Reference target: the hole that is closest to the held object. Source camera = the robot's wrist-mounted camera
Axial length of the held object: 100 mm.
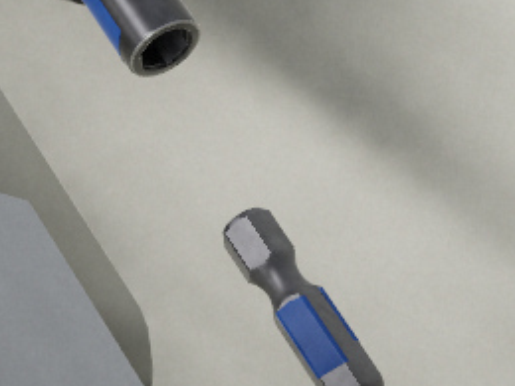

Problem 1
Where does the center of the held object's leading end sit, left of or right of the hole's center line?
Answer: Left

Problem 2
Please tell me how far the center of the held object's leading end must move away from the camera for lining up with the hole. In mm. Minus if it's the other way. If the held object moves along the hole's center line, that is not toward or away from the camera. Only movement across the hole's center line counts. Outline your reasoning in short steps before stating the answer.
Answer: Leading end at (242, 221), hole at (166, 49)
Gap along the axis ≈ 22.7 mm
Pushed straight in, it lands at (150, 84)
Its miss has a component of 20.2 px farther from the camera
Scale that way ≈ 3.94 px/mm
Offset = 20.2 / 3.94 = 5.1 mm
Answer: -5.1

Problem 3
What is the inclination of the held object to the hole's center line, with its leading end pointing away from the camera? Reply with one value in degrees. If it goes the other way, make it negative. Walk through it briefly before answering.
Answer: If it were straight, the held object would be seen about 67° from end-on
It's seen about 68° from end-on
Its back end leans 68 - 67 = 1° farther from the camera, so its leading end points closer to the camera
Answer: -1

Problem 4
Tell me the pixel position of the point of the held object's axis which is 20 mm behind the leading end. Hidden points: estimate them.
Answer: (331, 355)

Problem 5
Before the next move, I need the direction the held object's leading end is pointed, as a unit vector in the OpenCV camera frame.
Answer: [-0.53, -0.73, 0.43]

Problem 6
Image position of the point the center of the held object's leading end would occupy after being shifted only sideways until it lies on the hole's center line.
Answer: (260, 187)
